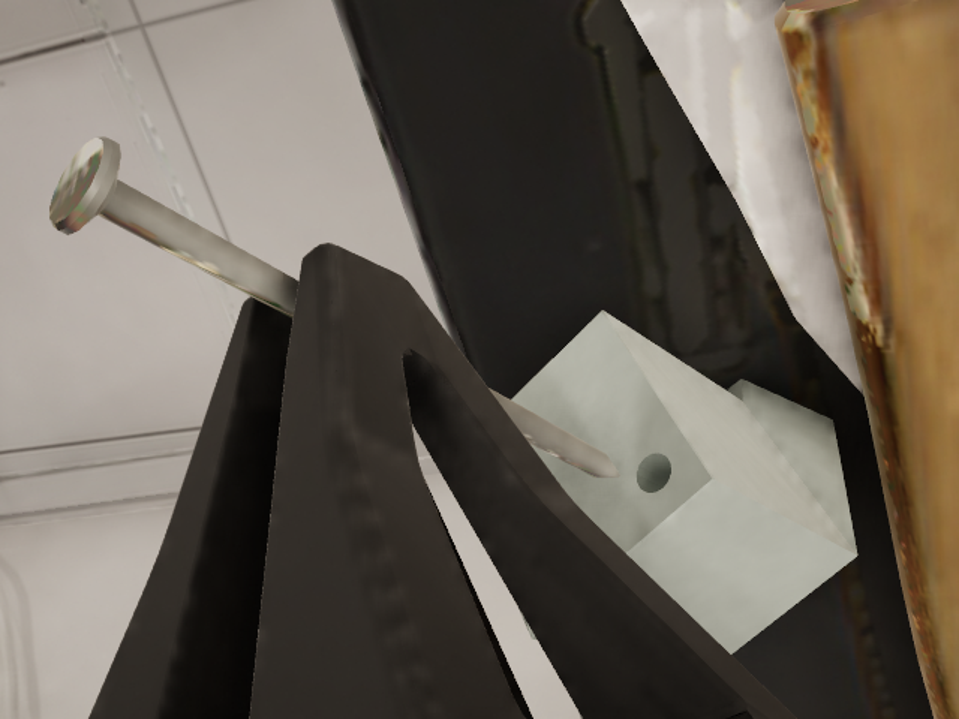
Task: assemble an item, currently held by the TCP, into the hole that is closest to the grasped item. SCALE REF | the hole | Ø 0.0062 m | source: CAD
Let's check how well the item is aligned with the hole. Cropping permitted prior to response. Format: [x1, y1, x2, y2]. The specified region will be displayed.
[490, 370, 700, 580]
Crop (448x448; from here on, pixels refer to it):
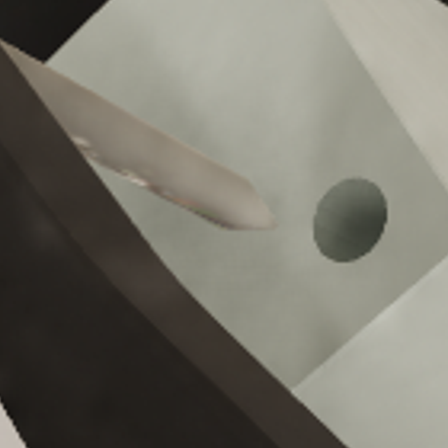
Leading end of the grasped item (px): (272, 225)
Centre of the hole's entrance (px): (349, 219)
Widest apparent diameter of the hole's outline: 88 px
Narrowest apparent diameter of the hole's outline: 70 px
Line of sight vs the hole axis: 38.0°
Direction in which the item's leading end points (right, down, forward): [0.66, 0.39, 0.64]
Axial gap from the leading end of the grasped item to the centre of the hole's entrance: 3.8 mm
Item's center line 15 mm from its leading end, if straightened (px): (137, 160)
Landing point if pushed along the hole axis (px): (304, 240)

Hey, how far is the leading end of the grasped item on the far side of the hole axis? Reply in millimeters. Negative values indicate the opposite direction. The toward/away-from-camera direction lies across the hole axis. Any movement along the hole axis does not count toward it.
2.8

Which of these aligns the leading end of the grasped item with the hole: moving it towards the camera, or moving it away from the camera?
Towards

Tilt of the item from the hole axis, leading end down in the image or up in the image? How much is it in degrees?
1.9° down
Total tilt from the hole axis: 2.0°
